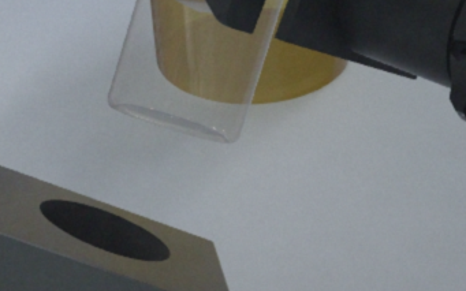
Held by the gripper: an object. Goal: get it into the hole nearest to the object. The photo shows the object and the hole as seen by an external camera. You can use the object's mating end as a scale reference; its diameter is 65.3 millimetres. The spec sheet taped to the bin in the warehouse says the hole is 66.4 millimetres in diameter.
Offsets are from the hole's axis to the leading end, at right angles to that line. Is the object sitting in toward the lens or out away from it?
out

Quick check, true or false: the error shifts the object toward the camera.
False

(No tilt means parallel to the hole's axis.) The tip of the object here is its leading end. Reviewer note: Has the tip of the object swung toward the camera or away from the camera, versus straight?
The tip has swung 5° toward the camera.

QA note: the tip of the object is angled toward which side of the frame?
Right

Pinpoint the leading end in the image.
(171, 124)

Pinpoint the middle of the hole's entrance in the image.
(105, 229)

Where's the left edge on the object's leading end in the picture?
(106, 104)

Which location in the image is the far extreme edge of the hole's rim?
(112, 213)

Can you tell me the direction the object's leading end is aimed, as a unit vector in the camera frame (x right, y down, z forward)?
[-0.29, 0.95, 0.15]

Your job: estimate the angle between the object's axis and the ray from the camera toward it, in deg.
85

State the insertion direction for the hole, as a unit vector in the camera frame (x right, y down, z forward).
[-0.36, 0.90, 0.23]

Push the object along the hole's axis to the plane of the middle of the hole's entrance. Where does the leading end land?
(128, 233)

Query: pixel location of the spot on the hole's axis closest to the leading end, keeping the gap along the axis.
(148, 118)

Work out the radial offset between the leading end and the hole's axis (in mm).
14.1
